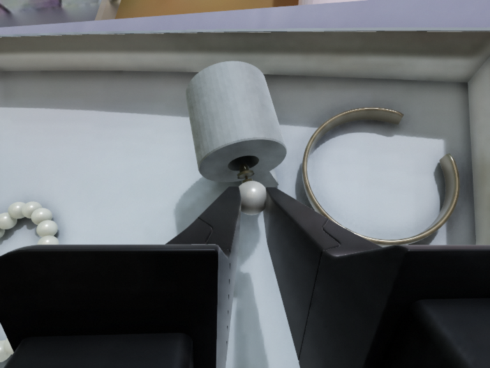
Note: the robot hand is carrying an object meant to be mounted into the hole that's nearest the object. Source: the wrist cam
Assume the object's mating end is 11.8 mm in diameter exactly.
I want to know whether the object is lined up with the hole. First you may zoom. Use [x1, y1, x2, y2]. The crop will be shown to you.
[200, 150, 300, 250]
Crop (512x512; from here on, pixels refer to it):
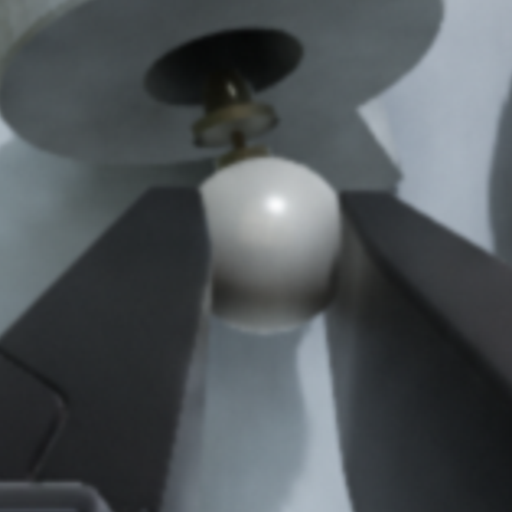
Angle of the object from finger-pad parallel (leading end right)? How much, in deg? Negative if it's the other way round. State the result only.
-13.7
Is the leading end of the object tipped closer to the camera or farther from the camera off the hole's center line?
closer
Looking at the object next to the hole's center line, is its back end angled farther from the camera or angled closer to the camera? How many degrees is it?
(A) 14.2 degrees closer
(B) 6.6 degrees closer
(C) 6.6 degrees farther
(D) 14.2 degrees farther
C
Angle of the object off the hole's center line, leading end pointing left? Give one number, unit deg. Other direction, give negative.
1.2
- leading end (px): [220, 71]
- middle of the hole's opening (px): [223, 68]
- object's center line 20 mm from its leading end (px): [285, 323]
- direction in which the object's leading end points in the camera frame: [-0.24, -0.94, 0.25]
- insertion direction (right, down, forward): [-0.21, -0.91, 0.36]
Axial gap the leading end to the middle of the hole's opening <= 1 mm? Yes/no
yes
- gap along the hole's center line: 0.03 cm
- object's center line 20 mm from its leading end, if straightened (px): [278, 318]
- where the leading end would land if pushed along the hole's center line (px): [219, 67]
